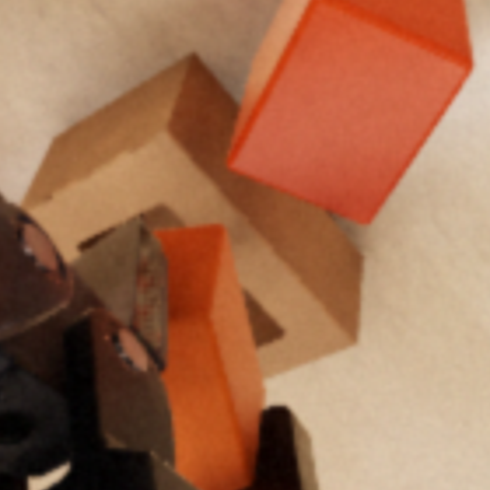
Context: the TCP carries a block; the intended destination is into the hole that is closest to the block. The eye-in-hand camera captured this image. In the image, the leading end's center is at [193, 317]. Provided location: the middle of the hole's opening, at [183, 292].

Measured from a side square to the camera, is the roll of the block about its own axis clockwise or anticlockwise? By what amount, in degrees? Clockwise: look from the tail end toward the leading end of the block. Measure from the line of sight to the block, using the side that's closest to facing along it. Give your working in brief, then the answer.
Across its leading end, its midline runs from [141, 323] to [247, 310]
Square to the camera, that would run from [139, 305] to [247, 328]
So it's rolled about 23° anticlockwise
Answer: anticlockwise, 23 degrees
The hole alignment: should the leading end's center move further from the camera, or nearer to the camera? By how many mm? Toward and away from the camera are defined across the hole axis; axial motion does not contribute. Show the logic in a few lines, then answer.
Leading end at [193, 317], hole at [183, 292]
Gap along the axis ≈ 20.5 mm
Pushed straight in, it lands at [212, 240]
Its miss has a component of 57.7 px nearer to the camera
Scale that way ≈ 3.66 px/mm
Offset = 57.7 / 3.66 = 15.8 mm
Answer: further, 15.8 mm
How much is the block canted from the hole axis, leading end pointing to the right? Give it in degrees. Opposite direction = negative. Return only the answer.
-1
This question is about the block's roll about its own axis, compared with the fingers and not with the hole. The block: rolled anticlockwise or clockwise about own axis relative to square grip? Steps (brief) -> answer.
Across its leading end, its midline runs from [141, 323] to [247, 310]
Square in the fingers, that would run from [149, 339] to [240, 294]
So it's rolled about 21° clockwise
Answer: clockwise
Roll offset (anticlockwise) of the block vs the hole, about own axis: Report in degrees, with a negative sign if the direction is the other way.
-24
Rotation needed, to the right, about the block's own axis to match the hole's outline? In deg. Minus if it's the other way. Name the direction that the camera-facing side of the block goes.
-24
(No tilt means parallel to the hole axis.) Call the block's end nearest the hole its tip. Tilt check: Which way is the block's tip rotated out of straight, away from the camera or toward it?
The tip is rotated 12° away from the camera.
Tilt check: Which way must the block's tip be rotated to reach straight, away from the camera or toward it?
The tip must be rotated 12° toward the camera.
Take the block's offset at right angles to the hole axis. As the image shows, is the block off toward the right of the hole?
Yes
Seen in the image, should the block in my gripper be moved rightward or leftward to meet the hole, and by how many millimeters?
Leftward, 3.0 mm
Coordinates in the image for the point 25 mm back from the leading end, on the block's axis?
[174, 409]
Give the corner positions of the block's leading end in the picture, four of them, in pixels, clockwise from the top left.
[113, 232], [225, 216], [268, 393], [166, 404]
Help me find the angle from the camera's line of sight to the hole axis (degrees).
46 degrees
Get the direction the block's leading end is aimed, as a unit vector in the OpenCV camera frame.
[0.10, -0.44, 0.89]
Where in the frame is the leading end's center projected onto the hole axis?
[163, 368]
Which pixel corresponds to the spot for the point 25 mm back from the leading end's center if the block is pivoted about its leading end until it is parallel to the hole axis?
[166, 430]
